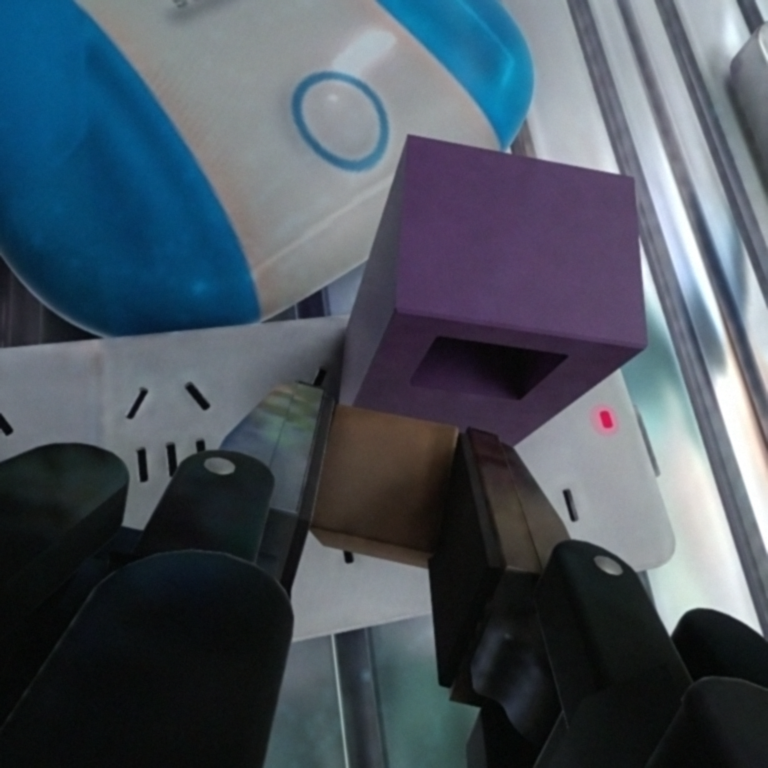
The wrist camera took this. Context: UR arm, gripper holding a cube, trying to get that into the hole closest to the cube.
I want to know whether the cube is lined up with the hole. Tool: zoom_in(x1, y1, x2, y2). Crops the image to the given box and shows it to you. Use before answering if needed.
zoom_in(170, 280, 640, 750)
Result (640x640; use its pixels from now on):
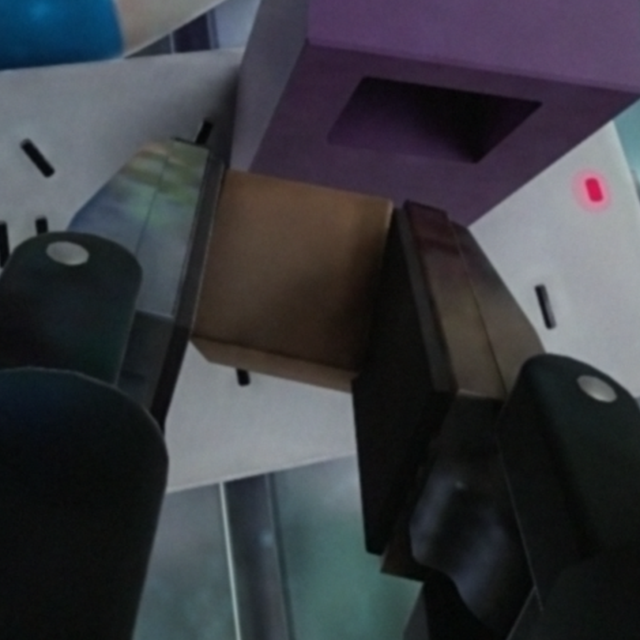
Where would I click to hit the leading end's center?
(311, 209)
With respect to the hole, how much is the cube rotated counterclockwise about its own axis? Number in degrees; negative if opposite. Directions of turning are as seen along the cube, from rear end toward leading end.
+14
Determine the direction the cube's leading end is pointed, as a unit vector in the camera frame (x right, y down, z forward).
[0.22, -0.91, 0.36]
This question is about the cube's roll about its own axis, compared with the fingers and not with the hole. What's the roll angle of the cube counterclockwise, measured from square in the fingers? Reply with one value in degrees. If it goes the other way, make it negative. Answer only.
+14
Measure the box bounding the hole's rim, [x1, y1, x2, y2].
[322, 75, 544, 164]
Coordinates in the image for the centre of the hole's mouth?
(425, 124)
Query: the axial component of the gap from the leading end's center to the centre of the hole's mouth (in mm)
9.8 mm
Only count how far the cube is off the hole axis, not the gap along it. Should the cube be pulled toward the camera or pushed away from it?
pulled
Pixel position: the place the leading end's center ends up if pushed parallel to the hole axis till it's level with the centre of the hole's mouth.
(315, 135)
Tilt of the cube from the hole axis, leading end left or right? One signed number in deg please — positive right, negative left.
+9
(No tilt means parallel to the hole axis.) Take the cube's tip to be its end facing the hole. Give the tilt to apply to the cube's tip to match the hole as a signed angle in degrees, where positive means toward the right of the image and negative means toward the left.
-9°
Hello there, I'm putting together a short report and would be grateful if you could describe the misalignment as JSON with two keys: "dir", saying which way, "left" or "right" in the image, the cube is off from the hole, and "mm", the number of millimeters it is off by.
{"dir": "left", "mm": 13.4}
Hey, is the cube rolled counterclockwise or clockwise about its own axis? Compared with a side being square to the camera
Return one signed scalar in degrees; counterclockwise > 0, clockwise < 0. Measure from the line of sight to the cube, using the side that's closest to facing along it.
+6
